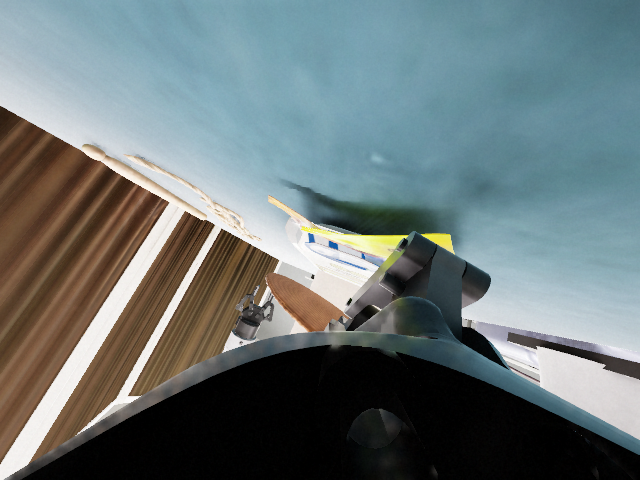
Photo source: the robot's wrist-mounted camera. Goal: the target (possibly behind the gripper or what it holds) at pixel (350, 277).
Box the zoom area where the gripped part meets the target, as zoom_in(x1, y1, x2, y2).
zoom_in(190, 110, 560, 480)
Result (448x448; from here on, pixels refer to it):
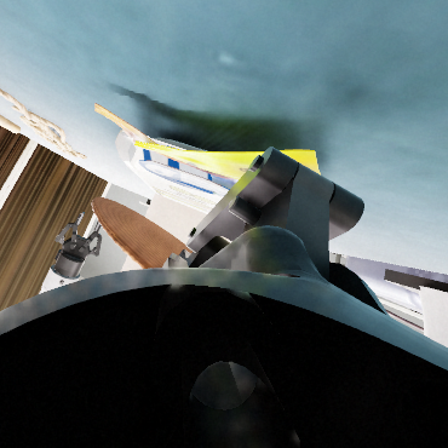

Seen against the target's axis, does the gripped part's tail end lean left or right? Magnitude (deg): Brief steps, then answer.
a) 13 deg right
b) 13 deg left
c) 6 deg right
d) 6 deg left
Leading end at (175, 250)
10 mm back along its center line: (168, 261)
If it were straight, that would be at (170, 262)
The difference has a component of 2.7 px left
At about 1.24 px/mm, that's 2.7 / 1.24 = 2.2 mm
Its tail end leans asin(2.2 / 10) = 13° that way, so its leading end points right
Final answer: b

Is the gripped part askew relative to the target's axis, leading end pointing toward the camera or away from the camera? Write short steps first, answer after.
If it were straight, the gripped part would be seen about 96° from end-on
It's seen about 99° from end-on
Its tail end leans 99 - 96 = 3° away from the camera, so its leading end points toward the camera
Final answer: toward
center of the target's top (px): (194, 202)
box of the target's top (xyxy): [114, 155, 299, 225]
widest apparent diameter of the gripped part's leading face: 222 px
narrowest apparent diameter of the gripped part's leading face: 39 px
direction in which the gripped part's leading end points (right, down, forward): [0.56, -0.82, 0.12]
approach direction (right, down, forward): [0.38, -0.90, 0.22]
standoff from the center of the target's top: 44.2 mm
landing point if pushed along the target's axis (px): (193, 201)
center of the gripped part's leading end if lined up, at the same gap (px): (177, 250)
